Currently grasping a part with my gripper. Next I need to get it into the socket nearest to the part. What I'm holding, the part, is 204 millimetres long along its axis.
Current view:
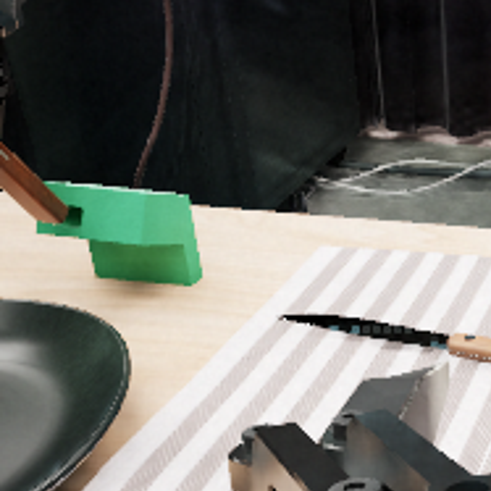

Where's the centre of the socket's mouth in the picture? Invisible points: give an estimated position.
x=67, y=215

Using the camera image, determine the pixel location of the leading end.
x=51, y=214

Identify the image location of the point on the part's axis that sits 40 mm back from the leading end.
x=12, y=177

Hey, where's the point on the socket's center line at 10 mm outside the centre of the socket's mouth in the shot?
x=54, y=215

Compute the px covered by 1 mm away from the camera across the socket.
1.8

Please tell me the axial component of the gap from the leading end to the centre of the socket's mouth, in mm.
12.0 mm

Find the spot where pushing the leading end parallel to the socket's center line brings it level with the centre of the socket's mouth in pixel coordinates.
x=67, y=215

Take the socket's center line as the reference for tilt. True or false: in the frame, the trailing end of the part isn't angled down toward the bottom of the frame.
True

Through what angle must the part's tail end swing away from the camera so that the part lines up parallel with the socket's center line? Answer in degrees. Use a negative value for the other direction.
9
